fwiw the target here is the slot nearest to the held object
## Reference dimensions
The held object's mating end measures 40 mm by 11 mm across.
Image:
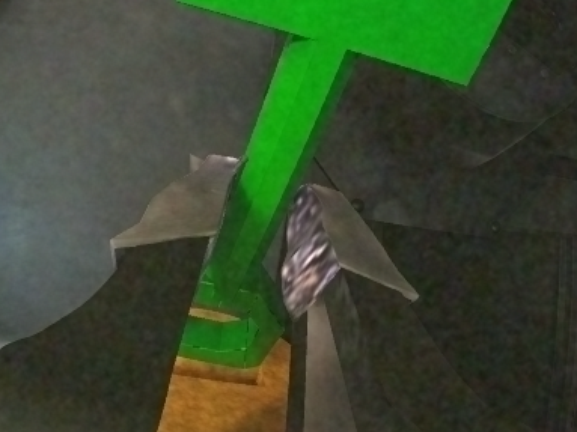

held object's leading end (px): (195, 345)
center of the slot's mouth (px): (204, 368)
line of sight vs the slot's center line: 53 degrees
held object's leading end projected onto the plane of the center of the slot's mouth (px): (188, 379)
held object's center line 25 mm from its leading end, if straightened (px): (210, 278)
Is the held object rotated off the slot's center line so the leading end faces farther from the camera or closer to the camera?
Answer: farther
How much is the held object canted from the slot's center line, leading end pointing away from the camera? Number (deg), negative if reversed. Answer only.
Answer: 26
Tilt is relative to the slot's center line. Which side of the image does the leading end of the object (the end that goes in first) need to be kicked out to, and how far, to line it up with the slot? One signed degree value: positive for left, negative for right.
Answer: -6°
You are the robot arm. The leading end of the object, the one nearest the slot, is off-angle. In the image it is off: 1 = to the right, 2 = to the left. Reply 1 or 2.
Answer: 2
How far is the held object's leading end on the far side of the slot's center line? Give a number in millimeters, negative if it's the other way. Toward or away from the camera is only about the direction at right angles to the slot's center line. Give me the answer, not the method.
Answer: -7.9
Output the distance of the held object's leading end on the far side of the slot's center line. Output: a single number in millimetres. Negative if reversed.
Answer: -7.9
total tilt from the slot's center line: 27 degrees
